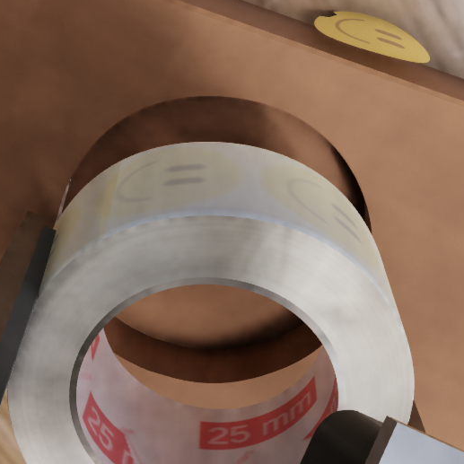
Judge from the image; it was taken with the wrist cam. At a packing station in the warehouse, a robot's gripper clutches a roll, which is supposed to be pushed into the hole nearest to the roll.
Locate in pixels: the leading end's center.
[207, 305]

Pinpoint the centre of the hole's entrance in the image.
[209, 247]

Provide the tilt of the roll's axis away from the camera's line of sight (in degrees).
31

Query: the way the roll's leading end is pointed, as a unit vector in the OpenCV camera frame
[0.04, -0.43, 0.90]

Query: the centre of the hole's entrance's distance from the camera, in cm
22.7 cm

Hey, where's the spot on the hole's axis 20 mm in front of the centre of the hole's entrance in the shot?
[206, 290]

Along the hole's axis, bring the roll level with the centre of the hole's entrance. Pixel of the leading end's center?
[212, 226]

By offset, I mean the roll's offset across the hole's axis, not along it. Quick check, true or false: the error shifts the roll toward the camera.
True

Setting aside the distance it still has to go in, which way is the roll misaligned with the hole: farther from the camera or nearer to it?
Nearer

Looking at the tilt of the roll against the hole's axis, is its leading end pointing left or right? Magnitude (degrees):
1° left

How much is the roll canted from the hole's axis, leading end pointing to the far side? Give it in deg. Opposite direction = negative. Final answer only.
-2

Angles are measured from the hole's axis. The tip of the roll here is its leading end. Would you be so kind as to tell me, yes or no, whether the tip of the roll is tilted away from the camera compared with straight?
No
